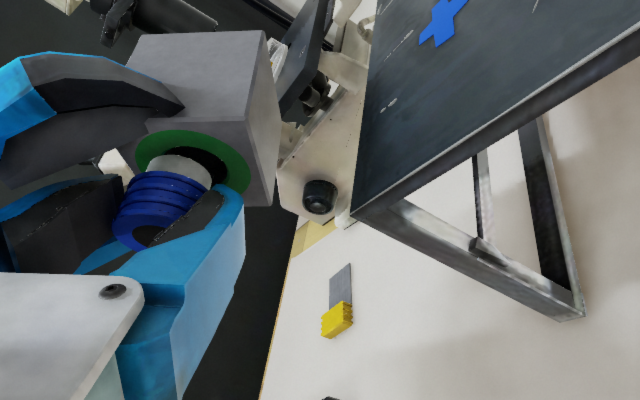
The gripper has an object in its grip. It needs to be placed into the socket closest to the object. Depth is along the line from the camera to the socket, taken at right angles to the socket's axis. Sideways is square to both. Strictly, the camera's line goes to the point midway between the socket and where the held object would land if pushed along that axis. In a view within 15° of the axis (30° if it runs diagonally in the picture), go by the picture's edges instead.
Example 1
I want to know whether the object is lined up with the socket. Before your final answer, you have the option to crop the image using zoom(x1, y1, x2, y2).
zoom(80, 90, 260, 270)
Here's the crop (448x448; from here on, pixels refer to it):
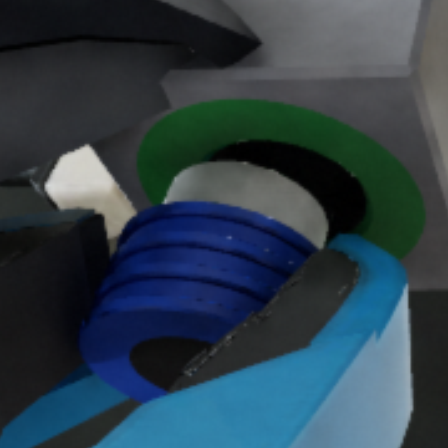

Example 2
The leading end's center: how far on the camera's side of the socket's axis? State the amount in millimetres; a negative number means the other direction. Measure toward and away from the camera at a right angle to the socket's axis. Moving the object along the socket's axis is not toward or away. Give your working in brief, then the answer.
Leading end at [251, 209], socket at [284, 198]
Gap along the axis ≈ 1.3 mm
Pushed straight in, it lands at [252, 205]
Its miss has a component of 14.4 px away from the camera
Scale that way ≈ 2.84 px/mm
Offset = 14.4 / 2.84 = 5.1 mm
=> -5.1

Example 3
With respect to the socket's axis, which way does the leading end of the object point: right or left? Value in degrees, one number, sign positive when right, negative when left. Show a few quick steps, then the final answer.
Leading end at [251, 209]
30 mm back along its center line: [211, 330]
If it were straight, that would be at [215, 332]
The difference has a component of 4.9 px left
At about 5.57 px/mm, that's 4.9 / 5.57 = 0.9 mm
Its tail end leans asin(0.9 / 30) = 2° that way, so its leading end points right
=> 2

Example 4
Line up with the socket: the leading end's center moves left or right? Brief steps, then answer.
Leading end at [251, 209], socket at [284, 198]
Gap along the axis ≈ 1.3 mm
Pushed straight in, it lands at [252, 205]
Its miss has a component of 29.1 px left
Scale that way ≈ 5.06 px/mm
Offset = 29.1 / 5.06 = 5.8 mm
=> Right

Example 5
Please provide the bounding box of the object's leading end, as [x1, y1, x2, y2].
[171, 157, 328, 255]

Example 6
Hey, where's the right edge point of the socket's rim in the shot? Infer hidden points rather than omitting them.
[366, 221]

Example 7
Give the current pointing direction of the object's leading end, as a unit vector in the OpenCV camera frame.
[0.05, -0.81, 0.59]
